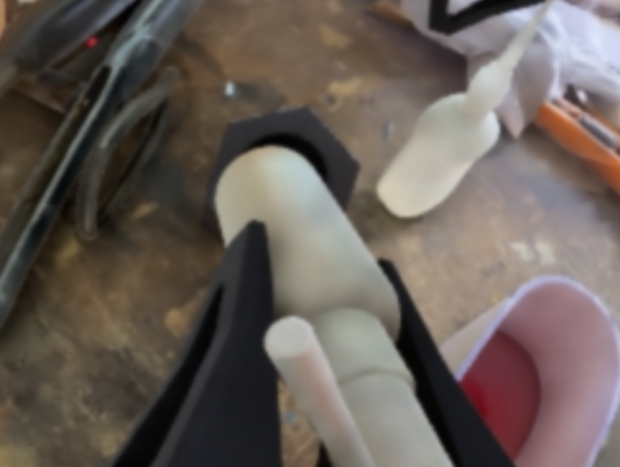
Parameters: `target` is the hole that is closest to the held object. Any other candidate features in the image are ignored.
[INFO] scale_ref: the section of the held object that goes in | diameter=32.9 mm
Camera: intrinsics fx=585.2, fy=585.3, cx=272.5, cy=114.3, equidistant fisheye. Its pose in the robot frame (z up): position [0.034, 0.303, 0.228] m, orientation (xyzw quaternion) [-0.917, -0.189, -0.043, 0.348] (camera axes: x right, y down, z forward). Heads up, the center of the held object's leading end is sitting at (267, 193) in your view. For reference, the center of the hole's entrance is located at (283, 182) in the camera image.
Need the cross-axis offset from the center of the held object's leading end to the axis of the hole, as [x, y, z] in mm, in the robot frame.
[4.8, 3.4, 2.1]

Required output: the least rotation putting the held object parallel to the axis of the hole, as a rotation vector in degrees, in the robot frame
[-13, -11, -8]

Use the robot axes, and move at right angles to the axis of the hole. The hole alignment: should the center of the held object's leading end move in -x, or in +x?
+x

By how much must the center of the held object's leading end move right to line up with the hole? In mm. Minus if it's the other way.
+6.0

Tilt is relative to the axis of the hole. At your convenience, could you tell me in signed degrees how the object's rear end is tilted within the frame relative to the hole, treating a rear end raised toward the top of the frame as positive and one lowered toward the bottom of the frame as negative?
-16.9°

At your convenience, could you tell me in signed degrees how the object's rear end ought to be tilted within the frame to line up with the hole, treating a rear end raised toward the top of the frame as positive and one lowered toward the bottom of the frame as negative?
+16.9°

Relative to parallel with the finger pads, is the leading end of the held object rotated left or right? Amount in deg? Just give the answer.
0.7° left

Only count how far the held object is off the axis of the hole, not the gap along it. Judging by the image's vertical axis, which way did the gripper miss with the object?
Down

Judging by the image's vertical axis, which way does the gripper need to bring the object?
Up

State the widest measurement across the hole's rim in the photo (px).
100

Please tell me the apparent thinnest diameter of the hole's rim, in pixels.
98

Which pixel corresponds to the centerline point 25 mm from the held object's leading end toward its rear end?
(283, 231)

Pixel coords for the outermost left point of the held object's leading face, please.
(215, 196)

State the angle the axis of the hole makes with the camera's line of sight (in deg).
7.9

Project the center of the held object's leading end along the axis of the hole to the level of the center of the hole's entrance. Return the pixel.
(265, 188)
